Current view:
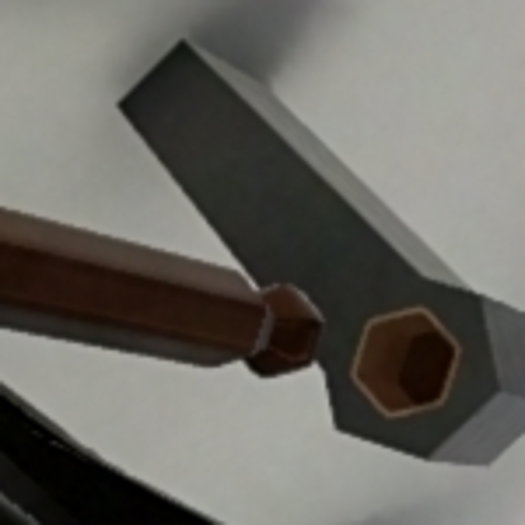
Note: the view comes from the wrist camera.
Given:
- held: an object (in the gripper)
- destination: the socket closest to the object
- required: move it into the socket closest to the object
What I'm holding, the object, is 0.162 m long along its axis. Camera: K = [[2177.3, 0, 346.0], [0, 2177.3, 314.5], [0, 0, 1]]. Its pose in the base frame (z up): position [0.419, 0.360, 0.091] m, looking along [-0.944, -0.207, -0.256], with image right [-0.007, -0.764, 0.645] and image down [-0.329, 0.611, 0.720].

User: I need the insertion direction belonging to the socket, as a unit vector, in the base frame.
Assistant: [-0.93, -0.36, 0.00]

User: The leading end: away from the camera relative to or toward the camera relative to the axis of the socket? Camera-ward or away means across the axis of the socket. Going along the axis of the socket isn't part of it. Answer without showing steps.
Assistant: Away

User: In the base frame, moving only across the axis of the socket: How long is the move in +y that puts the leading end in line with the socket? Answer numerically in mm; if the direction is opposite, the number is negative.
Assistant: -1.9

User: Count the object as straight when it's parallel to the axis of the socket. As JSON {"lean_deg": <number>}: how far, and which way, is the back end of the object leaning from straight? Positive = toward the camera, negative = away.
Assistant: {"lean_deg": -12.8}

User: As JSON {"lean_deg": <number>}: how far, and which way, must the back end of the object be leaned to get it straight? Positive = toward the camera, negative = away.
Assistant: {"lean_deg": 12.8}

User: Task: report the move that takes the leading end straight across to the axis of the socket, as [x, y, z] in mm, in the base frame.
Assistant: [0.7, -1.9, 2.7]
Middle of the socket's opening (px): [405, 362]
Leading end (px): [298, 336]
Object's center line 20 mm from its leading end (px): [176, 307]
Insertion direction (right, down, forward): [0.28, 0.09, 0.96]
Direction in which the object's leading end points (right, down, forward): [0.48, 0.13, 0.87]
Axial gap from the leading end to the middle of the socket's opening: 25.1 mm
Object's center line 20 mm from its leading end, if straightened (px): [224, 318]
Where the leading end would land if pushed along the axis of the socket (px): [373, 355]
